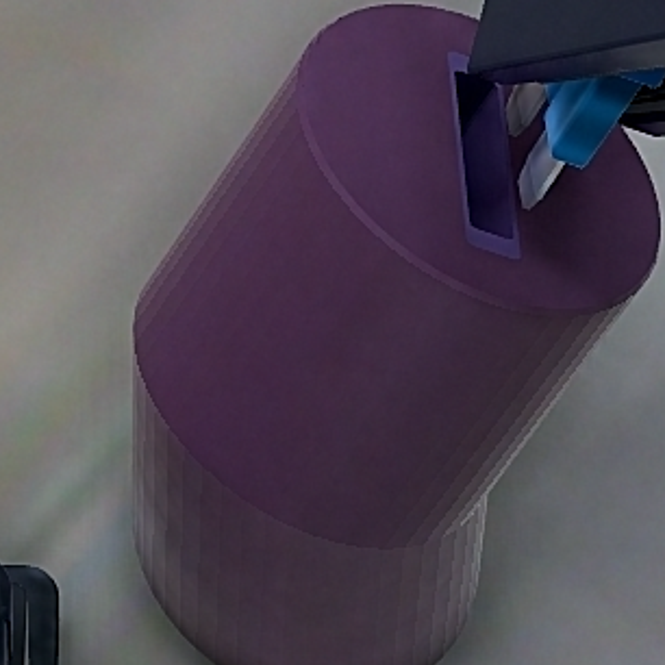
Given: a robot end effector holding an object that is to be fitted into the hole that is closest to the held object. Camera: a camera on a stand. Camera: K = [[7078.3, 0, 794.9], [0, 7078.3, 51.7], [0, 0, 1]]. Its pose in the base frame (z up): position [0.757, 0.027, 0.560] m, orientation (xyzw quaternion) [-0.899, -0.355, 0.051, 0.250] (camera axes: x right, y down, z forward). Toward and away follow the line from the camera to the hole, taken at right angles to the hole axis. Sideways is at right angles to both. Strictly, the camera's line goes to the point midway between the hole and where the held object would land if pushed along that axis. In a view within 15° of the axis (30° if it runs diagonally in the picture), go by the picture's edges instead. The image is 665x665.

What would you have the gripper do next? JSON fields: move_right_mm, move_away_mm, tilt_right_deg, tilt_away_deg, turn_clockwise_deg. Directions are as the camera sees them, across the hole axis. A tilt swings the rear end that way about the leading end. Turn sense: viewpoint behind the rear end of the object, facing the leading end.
{"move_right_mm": -2.4, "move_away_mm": 3.9, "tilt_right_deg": 3, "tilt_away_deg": -5, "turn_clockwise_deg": -1}
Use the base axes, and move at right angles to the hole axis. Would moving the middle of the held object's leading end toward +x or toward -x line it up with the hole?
-x
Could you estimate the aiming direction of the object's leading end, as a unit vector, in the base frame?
[-0.04, -0.57, -0.82]
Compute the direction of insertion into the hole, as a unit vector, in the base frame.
[-0.11, -0.51, -0.85]
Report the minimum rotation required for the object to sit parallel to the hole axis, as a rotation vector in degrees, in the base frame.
[4, 3, -2]
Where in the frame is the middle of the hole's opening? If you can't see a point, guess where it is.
[483, 154]
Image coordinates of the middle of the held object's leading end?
[516, 158]
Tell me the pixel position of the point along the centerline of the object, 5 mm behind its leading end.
[545, 114]
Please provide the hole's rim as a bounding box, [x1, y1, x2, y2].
[454, 68, 514, 241]
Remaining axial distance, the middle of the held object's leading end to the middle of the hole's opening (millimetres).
4 mm
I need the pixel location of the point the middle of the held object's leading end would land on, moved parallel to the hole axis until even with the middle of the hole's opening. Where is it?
[491, 194]
